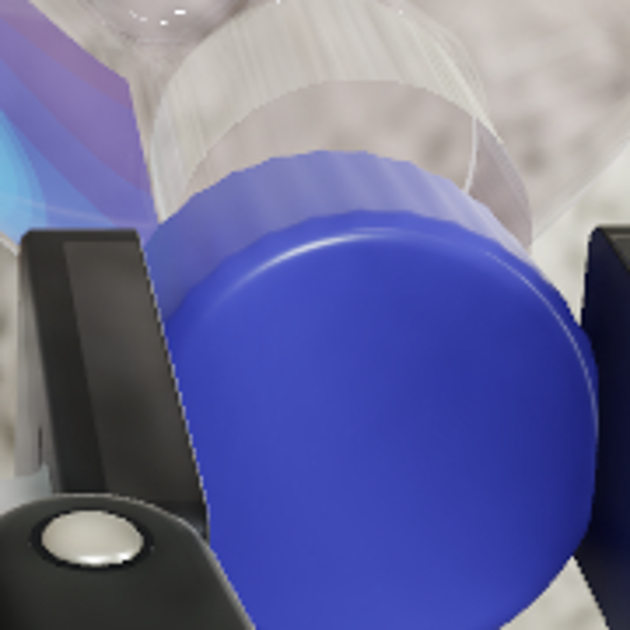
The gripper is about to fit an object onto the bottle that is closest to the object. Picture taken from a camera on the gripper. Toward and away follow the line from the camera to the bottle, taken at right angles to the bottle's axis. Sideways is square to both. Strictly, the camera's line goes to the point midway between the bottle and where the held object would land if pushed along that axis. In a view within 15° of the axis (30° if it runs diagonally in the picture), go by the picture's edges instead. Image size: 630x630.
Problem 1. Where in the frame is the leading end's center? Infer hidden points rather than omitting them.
[326, 372]
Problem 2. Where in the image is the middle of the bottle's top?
[350, 249]
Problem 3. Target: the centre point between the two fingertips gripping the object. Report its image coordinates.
[357, 373]
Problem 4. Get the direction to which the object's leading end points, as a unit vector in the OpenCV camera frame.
[0.01, -0.19, 0.98]
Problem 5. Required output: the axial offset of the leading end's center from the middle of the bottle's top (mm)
11.9 mm
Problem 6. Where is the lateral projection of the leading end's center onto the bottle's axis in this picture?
[376, 314]
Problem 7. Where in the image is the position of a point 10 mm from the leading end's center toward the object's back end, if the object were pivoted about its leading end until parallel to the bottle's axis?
[347, 436]
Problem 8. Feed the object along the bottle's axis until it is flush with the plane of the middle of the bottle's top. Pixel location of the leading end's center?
[303, 304]
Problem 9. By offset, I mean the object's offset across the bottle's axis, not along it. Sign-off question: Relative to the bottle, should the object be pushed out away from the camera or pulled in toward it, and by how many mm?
In toward the camera, 2.9 mm
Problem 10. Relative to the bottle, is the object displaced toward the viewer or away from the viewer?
Away from the viewer
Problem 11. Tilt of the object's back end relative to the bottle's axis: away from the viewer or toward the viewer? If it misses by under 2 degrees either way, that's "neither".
toward
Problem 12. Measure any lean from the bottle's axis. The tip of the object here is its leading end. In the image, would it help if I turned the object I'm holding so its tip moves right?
Yes
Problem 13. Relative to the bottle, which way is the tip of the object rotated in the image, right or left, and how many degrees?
Left, 4 degrees
